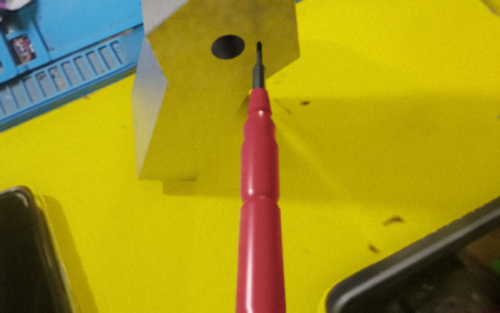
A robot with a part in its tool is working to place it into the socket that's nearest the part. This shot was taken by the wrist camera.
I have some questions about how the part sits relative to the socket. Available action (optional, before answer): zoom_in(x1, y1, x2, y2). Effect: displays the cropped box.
zoom_in(200, 0, 350, 150)
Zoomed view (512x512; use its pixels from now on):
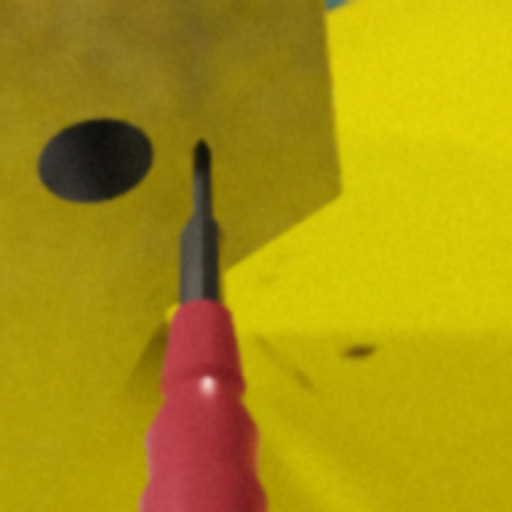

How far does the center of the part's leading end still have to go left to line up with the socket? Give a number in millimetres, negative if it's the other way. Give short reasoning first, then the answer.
Leading end at [201, 138], socket at [95, 162]
Gap along the axis ≈ 2.0 mm
Pushed straight in, it lands at [197, 121]
Its miss has a component of 108.0 px right
Scale that way ≈ 11.2 px/mm
Offset = 108.0 / 11.2 = 9.6 mm
So: +9.6

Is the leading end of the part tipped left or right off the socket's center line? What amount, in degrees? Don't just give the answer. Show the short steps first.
Leading end at [201, 138]
30 mm back along its center line: [203, 419]
If it were straight, that would be at [274, 410]
The difference has a component of 71.5 px left
At about 12.66 px/mm, that's 71.5 / 12.66 = 5.6 mm
Its tail end leans asin(5.6 / 30) = 11° that way, so its leading end points right
So: 11 deg right

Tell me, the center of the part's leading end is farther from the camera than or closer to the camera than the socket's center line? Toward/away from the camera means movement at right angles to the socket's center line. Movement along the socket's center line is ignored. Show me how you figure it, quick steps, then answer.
Leading end at [201, 138], socket at [95, 162]
Gap along the axis ≈ 2.0 mm
Pushed straight in, it lands at [197, 121]
Its miss has a component of 13.9 px closer to the camera
Scale that way ≈ 7.93 px/mm
Offset = 13.9 / 7.93 = 1.8 mm
So: Closer

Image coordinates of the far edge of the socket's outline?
[106, 200]

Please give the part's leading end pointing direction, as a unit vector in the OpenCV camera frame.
[0.00, -0.86, 0.51]

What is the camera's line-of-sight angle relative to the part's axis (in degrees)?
46

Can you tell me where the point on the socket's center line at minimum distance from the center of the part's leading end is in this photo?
[99, 178]
